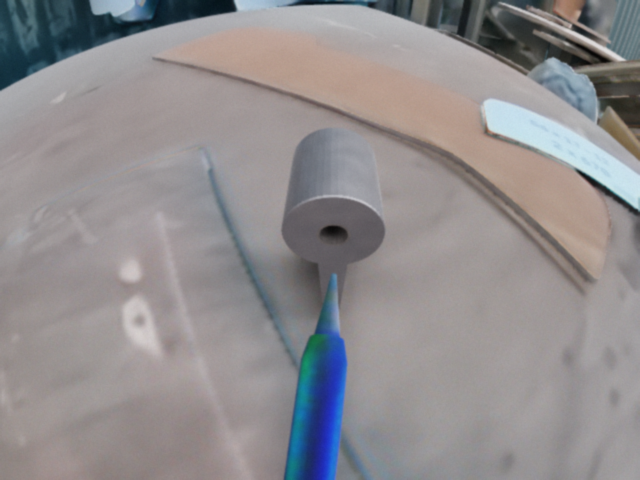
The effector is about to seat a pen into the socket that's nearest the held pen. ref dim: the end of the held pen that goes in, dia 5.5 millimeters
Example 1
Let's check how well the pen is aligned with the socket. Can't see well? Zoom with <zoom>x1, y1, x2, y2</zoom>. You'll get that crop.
<zoom>250, 200, 430, 380</zoom>
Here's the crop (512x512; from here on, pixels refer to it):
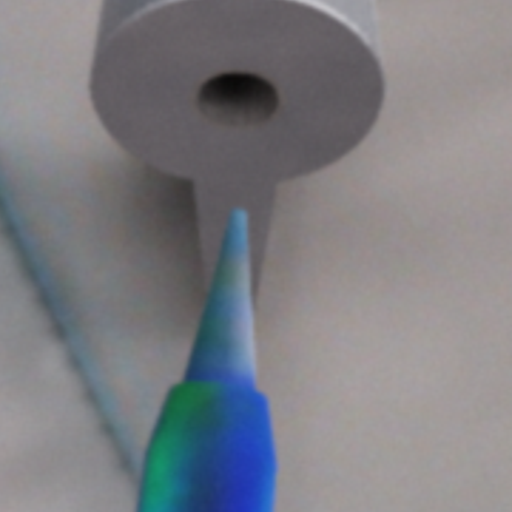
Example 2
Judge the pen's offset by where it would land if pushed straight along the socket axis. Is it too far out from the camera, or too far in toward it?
Too far out from the camera, 2.3 mm.
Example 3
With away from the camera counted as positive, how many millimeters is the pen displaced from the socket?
2.3 mm
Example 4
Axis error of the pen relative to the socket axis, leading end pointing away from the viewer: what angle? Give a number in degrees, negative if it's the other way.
-5.3
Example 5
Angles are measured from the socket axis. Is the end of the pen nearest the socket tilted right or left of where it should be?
right
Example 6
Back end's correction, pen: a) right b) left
a
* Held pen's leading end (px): (238, 212)
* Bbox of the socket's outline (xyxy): [196, 72, 278, 126]
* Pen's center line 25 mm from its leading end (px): (209, 468)
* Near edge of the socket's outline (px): (237, 72)
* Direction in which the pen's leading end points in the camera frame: [0.11, -0.82, 0.56]
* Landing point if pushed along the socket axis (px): (239, 114)
